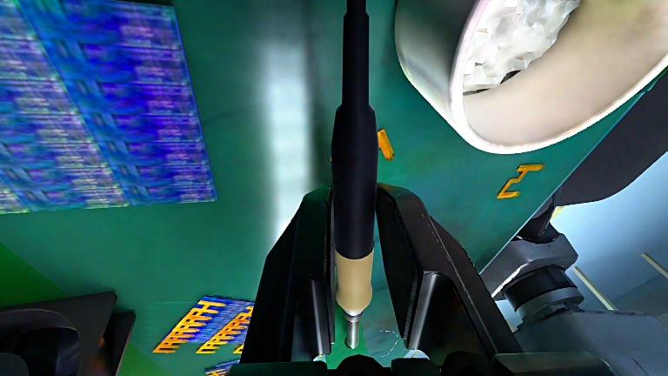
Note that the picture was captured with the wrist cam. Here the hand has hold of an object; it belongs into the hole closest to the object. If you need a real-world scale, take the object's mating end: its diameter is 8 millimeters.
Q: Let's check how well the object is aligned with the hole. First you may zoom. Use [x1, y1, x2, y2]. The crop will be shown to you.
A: [300, 276, 400, 376]
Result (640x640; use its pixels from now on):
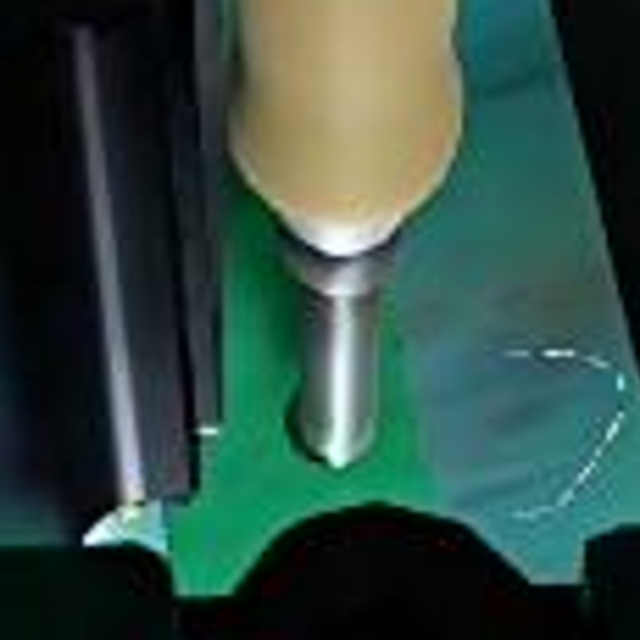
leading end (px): [338, 460]
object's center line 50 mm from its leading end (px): [340, 263]
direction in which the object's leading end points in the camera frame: [0.04, 0.76, 0.65]
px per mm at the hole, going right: 8.7
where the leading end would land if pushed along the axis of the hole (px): [338, 465]
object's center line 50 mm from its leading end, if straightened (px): [338, 306]
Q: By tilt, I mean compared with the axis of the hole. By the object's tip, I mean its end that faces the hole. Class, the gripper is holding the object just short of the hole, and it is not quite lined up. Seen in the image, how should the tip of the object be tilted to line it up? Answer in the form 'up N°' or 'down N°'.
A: up 4°
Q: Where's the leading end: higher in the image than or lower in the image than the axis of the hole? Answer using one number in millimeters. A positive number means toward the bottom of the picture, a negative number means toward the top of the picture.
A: 4.6
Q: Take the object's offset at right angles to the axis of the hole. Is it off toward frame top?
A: No
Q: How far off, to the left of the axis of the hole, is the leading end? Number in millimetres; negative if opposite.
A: -1.6
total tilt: 5°
